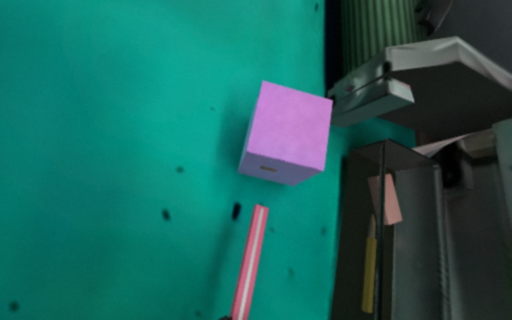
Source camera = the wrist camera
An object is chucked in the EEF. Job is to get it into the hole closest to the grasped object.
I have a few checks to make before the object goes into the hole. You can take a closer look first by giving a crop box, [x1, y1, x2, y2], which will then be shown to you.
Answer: [240, 130, 350, 240]
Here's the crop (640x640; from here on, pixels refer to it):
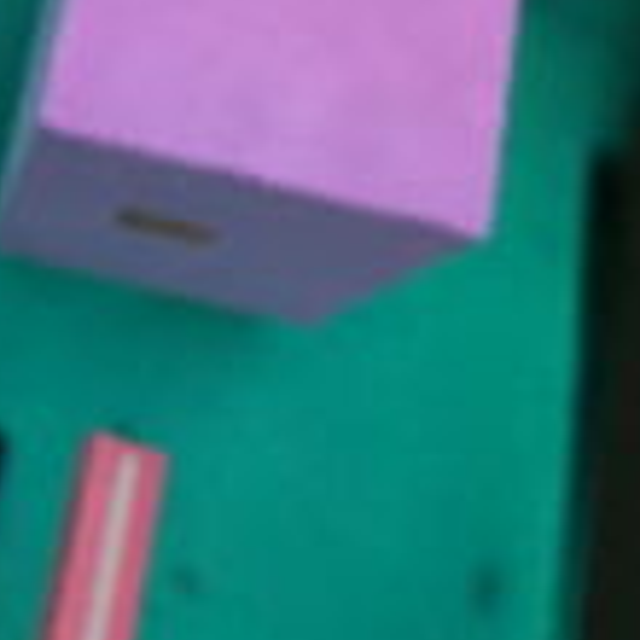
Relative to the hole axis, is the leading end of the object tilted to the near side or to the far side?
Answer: Far side
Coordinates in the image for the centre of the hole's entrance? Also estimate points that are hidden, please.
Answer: (164, 227)
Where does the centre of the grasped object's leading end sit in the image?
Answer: (125, 447)
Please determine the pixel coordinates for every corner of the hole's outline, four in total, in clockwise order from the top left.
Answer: (127, 210), (212, 230), (198, 243), (117, 223)
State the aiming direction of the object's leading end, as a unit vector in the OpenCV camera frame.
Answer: [0.20, -0.84, 0.51]
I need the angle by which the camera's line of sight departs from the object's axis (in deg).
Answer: 70 degrees
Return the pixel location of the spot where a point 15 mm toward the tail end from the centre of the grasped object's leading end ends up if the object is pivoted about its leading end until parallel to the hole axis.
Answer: (101, 565)
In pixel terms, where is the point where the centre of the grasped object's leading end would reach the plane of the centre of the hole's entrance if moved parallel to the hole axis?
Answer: (168, 226)
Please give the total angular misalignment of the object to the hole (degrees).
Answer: 13 degrees
